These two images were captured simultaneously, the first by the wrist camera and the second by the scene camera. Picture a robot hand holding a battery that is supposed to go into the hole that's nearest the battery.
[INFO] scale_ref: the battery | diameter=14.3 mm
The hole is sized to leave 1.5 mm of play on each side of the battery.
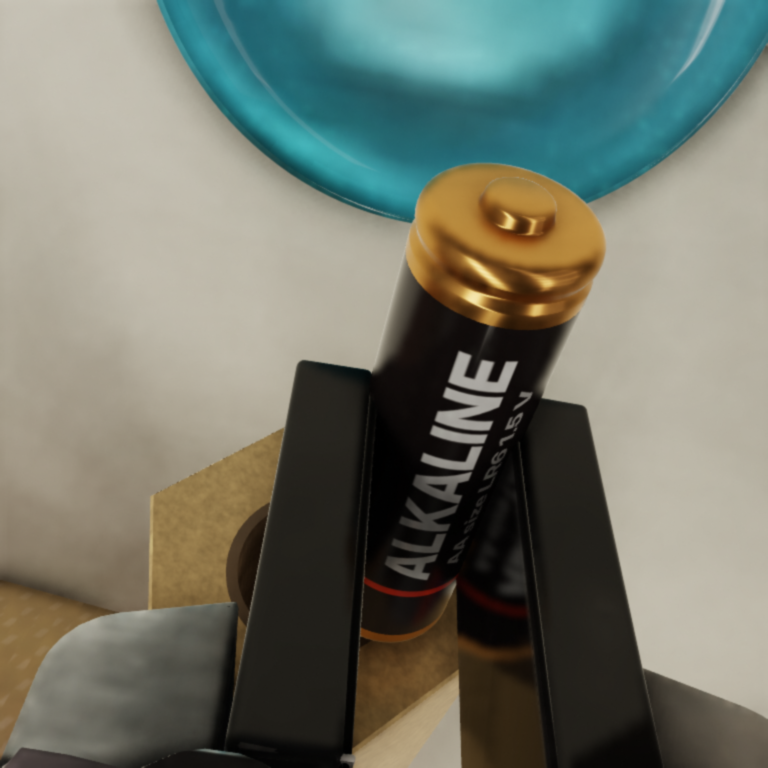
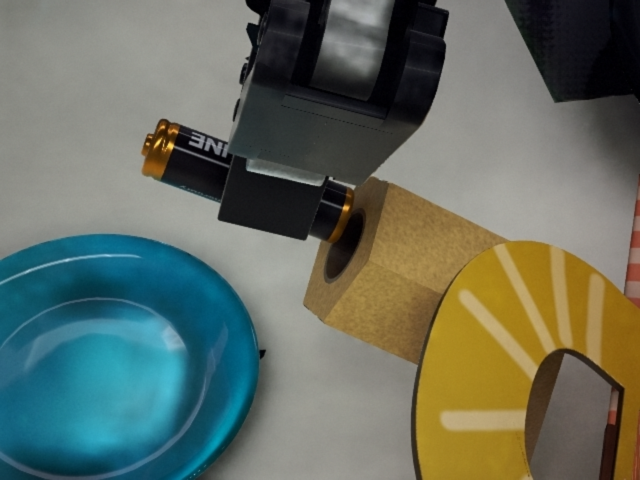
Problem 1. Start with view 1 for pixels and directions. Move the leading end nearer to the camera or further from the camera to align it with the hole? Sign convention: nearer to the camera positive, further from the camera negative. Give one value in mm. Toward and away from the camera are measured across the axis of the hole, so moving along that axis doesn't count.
-0.3
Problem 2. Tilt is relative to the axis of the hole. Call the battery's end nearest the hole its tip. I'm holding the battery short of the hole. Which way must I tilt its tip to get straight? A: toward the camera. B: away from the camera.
B
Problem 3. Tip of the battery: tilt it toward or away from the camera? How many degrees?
Away, 8°
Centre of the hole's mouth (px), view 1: (316, 570)
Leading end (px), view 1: (382, 586)
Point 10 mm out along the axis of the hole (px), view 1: (327, 526)
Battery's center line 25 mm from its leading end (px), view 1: (437, 433)
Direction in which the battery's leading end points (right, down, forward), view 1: [-0.19, 0.70, 0.69]
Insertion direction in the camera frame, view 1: [-0.17, 0.60, 0.79]
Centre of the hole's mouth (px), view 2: (344, 245)
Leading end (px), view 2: (344, 217)
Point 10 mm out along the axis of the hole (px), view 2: (307, 228)
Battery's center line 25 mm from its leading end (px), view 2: (246, 181)
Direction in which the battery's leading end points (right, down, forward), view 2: [0.92, 0.33, 0.18]
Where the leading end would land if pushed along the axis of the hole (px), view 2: (350, 219)
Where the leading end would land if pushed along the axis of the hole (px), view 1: (380, 593)
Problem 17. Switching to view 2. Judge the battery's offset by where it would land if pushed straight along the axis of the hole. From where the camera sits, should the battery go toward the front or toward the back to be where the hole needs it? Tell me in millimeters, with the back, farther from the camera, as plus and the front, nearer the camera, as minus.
-4.2 mm
